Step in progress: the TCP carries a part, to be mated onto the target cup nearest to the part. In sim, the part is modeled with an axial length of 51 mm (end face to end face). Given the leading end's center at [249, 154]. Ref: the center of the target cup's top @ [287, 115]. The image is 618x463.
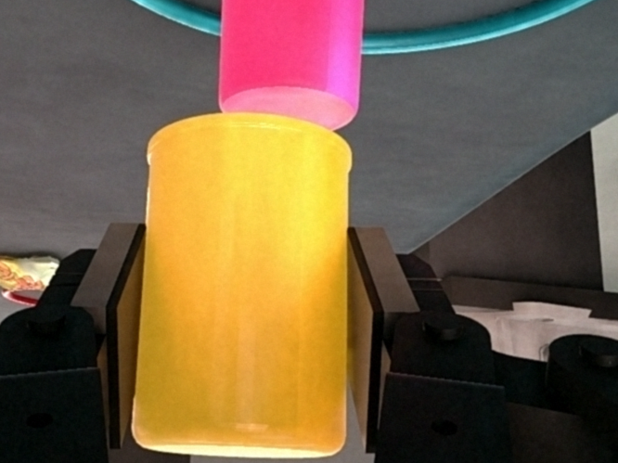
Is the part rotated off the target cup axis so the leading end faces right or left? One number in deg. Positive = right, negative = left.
-1
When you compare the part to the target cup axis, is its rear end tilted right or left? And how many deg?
right, 1°
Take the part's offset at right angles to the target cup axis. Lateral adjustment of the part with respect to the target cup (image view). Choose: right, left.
Right
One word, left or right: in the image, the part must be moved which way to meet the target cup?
right
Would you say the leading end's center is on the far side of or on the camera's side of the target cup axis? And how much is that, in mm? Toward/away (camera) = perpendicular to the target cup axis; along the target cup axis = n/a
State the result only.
camera's side, 13.5 mm
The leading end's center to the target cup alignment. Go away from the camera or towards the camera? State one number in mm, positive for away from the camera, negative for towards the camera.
13.5
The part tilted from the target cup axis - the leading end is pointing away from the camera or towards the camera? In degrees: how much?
away, 4°
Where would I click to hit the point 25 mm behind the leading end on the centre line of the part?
[244, 288]
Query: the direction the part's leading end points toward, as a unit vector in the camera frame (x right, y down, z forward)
[0.04, -0.92, 0.40]
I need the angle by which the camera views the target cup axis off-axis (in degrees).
69°
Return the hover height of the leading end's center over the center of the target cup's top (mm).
13.2 mm
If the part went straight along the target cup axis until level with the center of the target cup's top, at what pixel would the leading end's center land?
[253, 88]
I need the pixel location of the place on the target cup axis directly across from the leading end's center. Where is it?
[285, 177]
